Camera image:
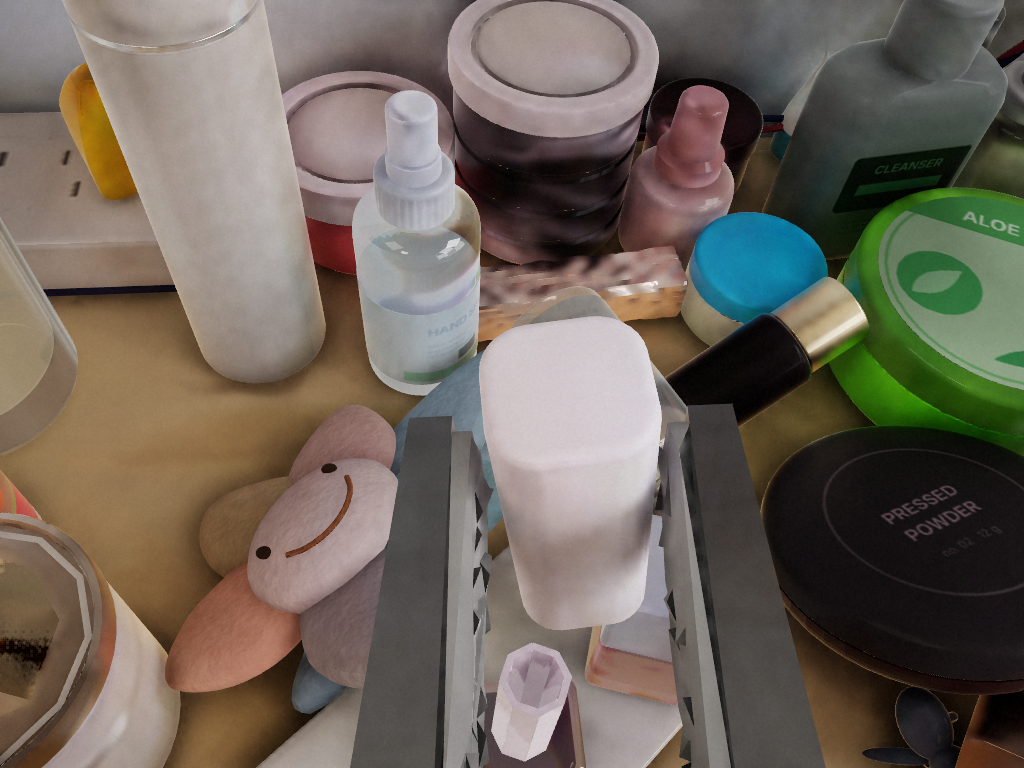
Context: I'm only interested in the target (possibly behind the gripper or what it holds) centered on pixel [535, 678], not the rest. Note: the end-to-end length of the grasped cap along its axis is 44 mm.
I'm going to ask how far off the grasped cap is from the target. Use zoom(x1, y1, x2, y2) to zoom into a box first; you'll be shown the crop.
zoom(380, 138, 1010, 768)
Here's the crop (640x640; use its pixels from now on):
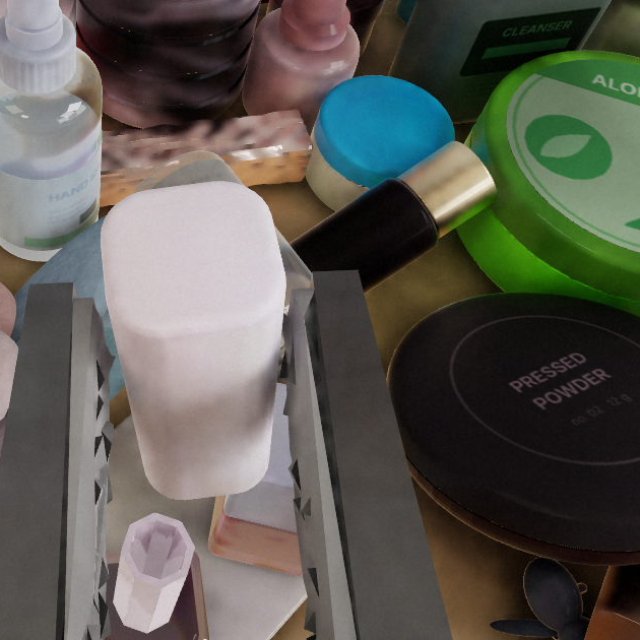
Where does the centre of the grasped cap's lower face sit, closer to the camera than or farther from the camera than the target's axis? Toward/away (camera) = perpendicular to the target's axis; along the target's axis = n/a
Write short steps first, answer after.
Leading end at [202, 437], target at [158, 549]
Gap along the axis ≈ 64.6 mm
Pushed straight on, it lands at [162, 572]
Its miss has a component of 20.3 px closer to the camera
Scale that way ≈ 5.28 px/mm
Offset = 20.3 / 5.28 = 3.8 mm
Answer: Closer
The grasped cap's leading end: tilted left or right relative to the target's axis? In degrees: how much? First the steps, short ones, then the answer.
Leading end at [202, 437]
30 mm back along its center line: [195, 323]
If it were straight, that would be at [237, 321]
The difference has a component of 40.0 px left
At about 9.83 px/mm, that's 40.0 / 9.83 = 4.1 mm
Its top leans asin(4.1 / 30) = 8° that way, so its leading end points right
Answer: Right, 8°
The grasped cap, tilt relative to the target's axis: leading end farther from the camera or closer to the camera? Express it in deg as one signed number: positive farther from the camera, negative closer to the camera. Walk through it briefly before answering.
If it were straight, the grasped cap would be seen about 24° from end-on
It's seen about 22° from end-on
Its top leans 24 - 22 = 2° closer to the camera, so its leading end points farther from the camera
Answer: 2
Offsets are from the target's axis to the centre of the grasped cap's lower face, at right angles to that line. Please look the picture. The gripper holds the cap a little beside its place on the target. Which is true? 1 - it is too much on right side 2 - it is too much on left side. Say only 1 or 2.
1
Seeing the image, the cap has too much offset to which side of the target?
The right
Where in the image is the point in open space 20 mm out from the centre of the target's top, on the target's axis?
[167, 515]
